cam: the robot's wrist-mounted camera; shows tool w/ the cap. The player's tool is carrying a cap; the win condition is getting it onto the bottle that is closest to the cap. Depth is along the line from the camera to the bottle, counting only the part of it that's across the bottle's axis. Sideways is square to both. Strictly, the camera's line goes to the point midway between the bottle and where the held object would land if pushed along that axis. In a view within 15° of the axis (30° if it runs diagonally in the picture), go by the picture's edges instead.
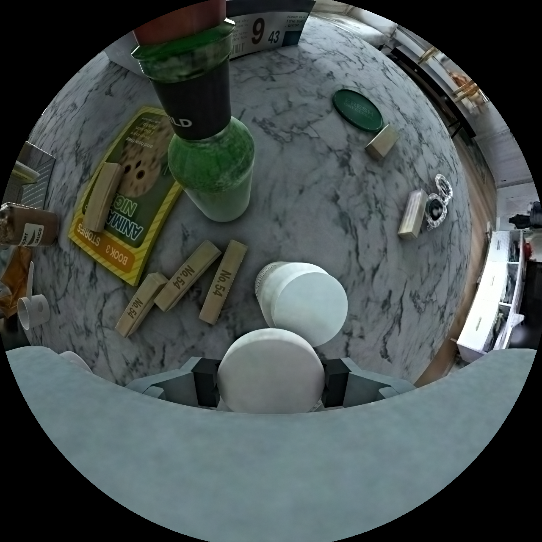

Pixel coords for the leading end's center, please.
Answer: [270, 373]
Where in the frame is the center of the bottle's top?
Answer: [313, 311]
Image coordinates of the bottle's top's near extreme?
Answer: [295, 277]
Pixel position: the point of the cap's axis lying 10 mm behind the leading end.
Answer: [271, 384]
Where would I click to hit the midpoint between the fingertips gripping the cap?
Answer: [270, 373]
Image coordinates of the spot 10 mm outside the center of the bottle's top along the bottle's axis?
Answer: [321, 317]
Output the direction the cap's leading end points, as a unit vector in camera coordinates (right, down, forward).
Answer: [0.00, 0.02, 1.00]
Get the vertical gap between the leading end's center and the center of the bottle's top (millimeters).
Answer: 10.2 mm
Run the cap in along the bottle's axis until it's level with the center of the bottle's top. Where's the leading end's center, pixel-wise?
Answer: [268, 363]
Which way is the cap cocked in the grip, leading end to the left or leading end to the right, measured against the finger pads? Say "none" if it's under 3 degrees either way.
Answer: none
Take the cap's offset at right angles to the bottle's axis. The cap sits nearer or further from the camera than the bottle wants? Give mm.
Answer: Further, 12.1 mm.
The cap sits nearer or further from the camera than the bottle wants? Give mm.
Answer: Further, 12.1 mm.
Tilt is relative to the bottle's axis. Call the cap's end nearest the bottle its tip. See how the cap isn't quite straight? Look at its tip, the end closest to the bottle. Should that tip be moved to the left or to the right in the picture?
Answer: Left
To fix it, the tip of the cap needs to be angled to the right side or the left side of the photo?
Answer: It needs to be angled to the left side.
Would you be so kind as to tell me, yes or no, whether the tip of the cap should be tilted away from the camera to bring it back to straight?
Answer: No
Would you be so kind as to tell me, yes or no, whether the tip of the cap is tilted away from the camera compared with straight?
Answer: Yes
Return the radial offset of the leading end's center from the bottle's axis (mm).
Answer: 36.1 mm
